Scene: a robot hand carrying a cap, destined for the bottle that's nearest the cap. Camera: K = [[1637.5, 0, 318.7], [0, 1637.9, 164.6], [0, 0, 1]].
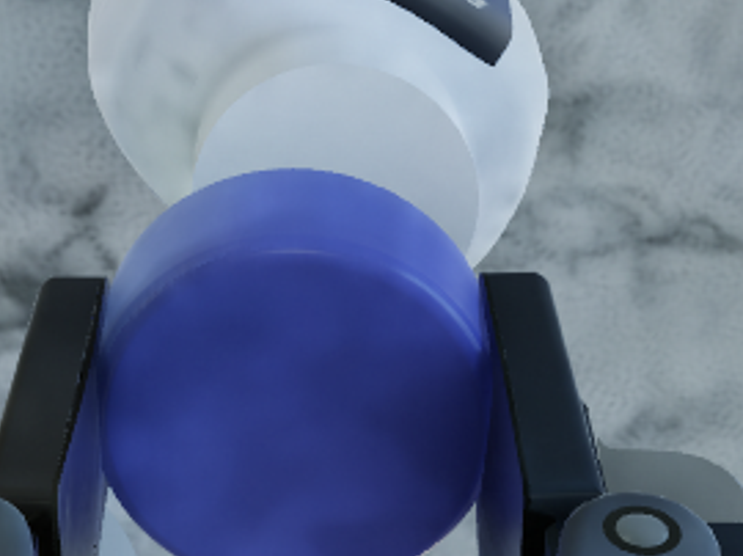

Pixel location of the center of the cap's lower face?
[296, 346]
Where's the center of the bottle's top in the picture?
[334, 205]
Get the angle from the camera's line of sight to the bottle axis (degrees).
22
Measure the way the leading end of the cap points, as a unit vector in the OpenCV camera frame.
[-0.01, -0.40, 0.92]
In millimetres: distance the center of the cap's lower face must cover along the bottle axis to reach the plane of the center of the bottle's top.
34.8 mm
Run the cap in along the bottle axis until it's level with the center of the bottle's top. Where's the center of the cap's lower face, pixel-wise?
[290, 218]
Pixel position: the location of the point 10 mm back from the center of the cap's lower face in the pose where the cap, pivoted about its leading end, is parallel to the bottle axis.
[299, 392]
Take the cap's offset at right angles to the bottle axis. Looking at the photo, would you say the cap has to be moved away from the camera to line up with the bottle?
No
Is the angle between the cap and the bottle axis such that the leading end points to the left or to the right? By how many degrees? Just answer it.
2° right
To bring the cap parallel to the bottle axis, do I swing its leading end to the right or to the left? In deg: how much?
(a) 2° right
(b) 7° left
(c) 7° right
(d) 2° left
d
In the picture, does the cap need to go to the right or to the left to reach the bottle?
It needs to go to the right.
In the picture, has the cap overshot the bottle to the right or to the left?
It has overshot to the left.
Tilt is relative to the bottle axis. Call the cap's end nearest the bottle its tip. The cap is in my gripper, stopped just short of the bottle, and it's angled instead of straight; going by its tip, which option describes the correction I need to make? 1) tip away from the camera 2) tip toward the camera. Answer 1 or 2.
1
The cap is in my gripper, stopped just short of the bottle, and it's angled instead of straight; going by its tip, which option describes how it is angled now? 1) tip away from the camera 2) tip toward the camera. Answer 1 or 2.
2
